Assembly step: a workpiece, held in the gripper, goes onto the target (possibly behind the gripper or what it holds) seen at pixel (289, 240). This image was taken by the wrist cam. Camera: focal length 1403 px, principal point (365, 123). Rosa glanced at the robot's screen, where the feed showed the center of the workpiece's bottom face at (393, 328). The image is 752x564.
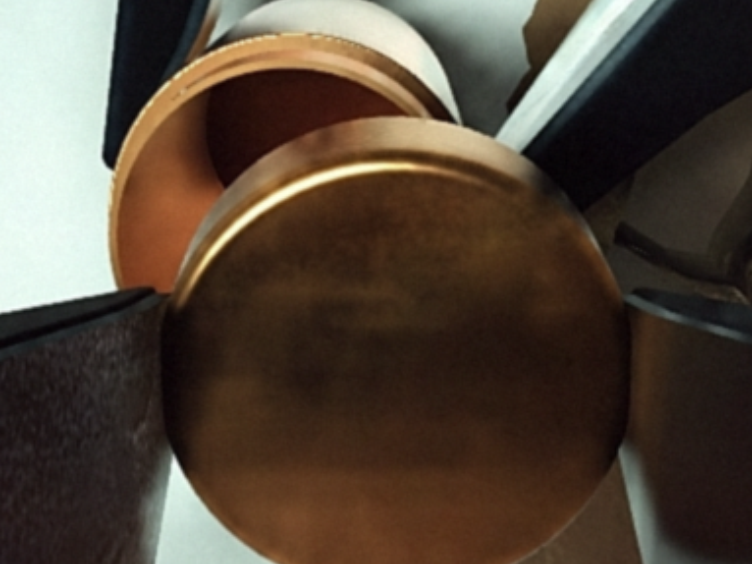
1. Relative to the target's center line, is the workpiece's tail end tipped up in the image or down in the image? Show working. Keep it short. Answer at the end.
Leading end at (393, 328)
10 mm back along its center line: (395, 384)
If it were straight, that would be at (394, 372)
The difference has a component of 12.0 px down in the image
At about 13.88 px/mm, that's 12.0 / 13.88 = 0.9 mm
Its tail end leans asin(0.9 / 10) = 5° that way, so its leading end points up in the image
=> Down

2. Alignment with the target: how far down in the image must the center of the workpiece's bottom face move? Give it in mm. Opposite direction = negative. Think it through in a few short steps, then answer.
Leading end at (393, 328), target at (289, 240)
Gap along the axis ≈ 10.8 mm
Pushed straight on, it lands at (392, 289)
Its miss has a component of 48.4 px down in the image
Scale that way ≈ 11.64 px/mm
Offset = 48.4 / 11.64 = 4.2 mm
=> -4.2
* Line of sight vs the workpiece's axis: 22 degrees
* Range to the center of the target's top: 11.7 cm
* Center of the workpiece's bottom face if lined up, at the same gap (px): (280, 275)
